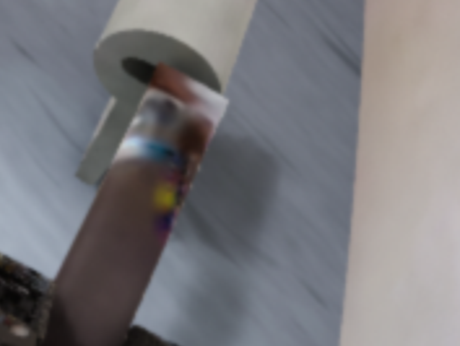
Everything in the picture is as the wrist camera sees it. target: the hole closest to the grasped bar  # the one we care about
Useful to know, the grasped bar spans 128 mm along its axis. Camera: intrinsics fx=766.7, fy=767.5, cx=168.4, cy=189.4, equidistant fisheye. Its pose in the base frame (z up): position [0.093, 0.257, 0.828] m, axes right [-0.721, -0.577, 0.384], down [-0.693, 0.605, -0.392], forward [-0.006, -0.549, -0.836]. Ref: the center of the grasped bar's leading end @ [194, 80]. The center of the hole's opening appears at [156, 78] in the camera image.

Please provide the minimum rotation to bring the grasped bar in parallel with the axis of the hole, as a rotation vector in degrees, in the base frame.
[3, 1, 2]

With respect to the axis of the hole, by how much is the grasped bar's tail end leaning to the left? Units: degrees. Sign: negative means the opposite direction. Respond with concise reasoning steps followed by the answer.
Leading end at [194, 80]
50 mm back along its center line: [124, 232]
If it were straight, that would be at [135, 232]
The difference has a component of 10.0 px to the left
At about 4.17 px/mm, that's 10.0 / 4.17 = 2.4 mm
Its tail end leans asin(2.4 / 50) = 3° that way, so its leading end points to the right
Answer: 3

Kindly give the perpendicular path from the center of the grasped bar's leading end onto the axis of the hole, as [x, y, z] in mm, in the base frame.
[8.0, 2.8, -10.6]

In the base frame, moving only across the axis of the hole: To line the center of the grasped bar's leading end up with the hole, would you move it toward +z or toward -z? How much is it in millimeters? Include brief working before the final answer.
Move to the right ≈ -10.1 mm, along [-0.93, -0.33, 0.17]
Move further from the camera ≈ 9.0 mm, along [-0.16, -0.06, -0.99]
z: -10.1 × 0.17 + 9.0 × -0.99 = -10.6 mm
Answer: -z, 10.6 mm

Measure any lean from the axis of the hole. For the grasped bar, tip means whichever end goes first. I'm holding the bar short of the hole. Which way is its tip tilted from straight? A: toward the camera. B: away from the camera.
A

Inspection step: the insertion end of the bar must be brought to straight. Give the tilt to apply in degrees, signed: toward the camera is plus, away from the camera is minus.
-2°

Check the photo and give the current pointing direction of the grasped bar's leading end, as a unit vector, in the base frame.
[0.30, -0.95, 0.05]

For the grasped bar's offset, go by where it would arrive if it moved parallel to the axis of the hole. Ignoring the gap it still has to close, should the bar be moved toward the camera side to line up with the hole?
No

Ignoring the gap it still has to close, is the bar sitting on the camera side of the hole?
Yes

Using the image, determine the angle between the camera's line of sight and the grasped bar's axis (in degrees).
53°

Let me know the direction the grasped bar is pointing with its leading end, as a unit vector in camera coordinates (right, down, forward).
[0.36, -0.80, 0.48]

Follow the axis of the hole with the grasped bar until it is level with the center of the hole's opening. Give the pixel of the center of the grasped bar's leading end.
[197, 73]
